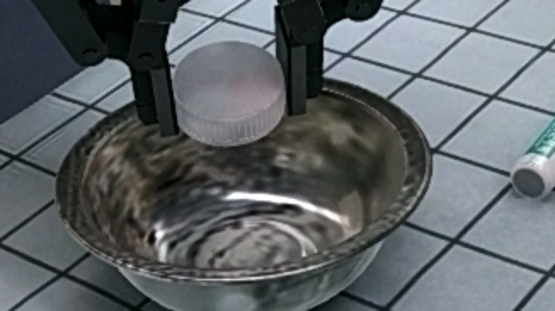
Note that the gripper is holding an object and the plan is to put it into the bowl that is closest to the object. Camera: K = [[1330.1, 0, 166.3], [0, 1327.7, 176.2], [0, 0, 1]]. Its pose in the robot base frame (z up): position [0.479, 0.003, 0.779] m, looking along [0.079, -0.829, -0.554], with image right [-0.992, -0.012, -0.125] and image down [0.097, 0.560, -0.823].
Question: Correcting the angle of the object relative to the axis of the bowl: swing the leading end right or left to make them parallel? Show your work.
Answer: Leading end at x=228, y=106
10 mm back along its center line: x=227, y=86
If it were straight, that would be at x=226, y=83
The difference has a component of 0.8 px right
At about 2.78 px/mm, that's 0.8 / 2.78 = 0.3 mm
Its top leans asin(0.3 / 10) = 2° that way, so its leading end points left
Answer: right
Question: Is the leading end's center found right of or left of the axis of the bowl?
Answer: left
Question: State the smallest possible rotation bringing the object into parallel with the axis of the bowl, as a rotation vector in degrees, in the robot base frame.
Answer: [13, 2, 0]
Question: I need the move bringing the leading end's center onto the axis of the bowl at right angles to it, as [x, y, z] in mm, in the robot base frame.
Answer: [-2.8, 17.8, 0.0]
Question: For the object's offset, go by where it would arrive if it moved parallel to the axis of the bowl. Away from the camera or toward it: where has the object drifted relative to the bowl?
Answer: Away from it
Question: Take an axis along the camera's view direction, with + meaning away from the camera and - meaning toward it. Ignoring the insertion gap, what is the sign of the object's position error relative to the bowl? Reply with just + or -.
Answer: +
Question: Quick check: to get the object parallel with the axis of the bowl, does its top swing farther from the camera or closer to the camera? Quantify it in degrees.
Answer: farther, 13°
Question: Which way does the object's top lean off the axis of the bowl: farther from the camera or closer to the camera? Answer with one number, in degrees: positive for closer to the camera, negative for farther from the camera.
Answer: 13
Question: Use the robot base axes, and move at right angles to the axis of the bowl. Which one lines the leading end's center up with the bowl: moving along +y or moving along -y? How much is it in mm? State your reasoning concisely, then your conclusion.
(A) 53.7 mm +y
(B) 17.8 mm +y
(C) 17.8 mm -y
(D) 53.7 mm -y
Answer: Move right ≈ 2.3 mm, along [-1.00, -0.03, 0.00]
Move farther from the camera ≈ -17.9 mm, along [0.03, -1.00, 0.00]
y: 2.3 × -0.03 + -17.9 × -1.0 = 17.8 mm
Answer: B
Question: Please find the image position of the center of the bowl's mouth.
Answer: x=241, y=162
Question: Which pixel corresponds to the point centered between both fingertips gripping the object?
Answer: x=228, y=98
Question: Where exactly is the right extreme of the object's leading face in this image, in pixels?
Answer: x=284, y=101
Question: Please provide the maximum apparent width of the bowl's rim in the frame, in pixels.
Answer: 336 px
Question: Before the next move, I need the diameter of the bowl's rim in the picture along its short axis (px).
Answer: 186 px
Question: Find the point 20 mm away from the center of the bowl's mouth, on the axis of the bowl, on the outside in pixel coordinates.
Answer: x=236, y=115
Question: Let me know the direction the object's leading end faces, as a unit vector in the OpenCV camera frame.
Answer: [0.09, 0.68, 0.73]
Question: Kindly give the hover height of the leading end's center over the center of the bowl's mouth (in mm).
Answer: 13.0 mm
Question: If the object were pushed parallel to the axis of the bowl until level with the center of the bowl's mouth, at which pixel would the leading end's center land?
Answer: x=232, y=136
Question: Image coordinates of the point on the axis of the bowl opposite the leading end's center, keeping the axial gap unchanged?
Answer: x=238, y=131
